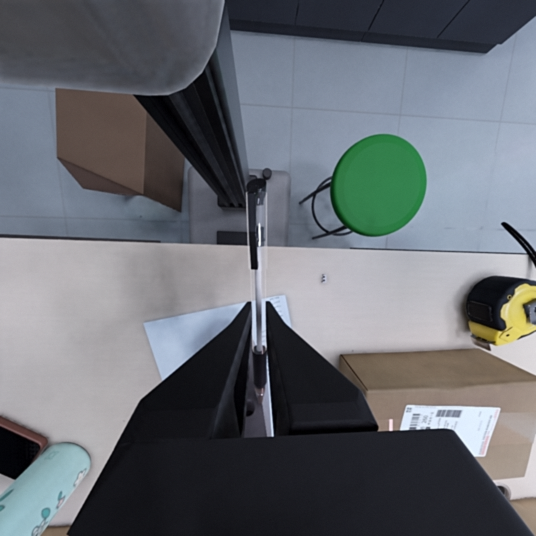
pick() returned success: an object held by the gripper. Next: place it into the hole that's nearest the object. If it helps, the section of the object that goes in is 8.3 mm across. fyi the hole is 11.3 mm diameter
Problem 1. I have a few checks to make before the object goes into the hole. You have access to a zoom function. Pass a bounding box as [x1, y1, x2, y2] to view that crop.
[210, 350, 310, 450]
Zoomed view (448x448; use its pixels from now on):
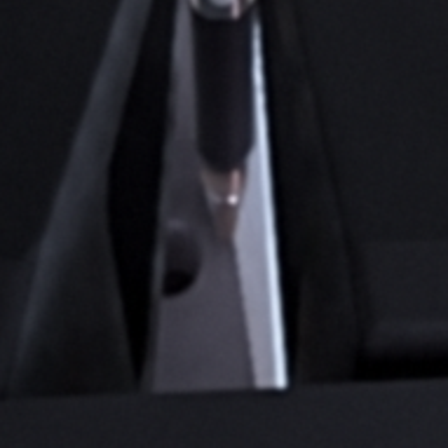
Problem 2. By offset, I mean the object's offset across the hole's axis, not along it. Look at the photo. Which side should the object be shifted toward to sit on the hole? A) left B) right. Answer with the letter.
A
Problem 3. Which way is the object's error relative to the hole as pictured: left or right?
Right
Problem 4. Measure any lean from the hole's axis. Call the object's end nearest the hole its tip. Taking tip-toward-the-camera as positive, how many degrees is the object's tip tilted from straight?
13 degrees
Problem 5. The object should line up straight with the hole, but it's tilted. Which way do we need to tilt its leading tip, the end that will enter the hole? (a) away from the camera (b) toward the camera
a
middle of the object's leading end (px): (227, 247)
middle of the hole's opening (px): (171, 257)
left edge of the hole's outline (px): (138, 260)
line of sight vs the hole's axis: 22 degrees
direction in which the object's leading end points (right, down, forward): [0.00, 0.96, 0.26]
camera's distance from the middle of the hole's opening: 17.4 cm
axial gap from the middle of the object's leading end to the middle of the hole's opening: 1 mm
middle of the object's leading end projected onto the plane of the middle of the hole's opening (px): (227, 250)
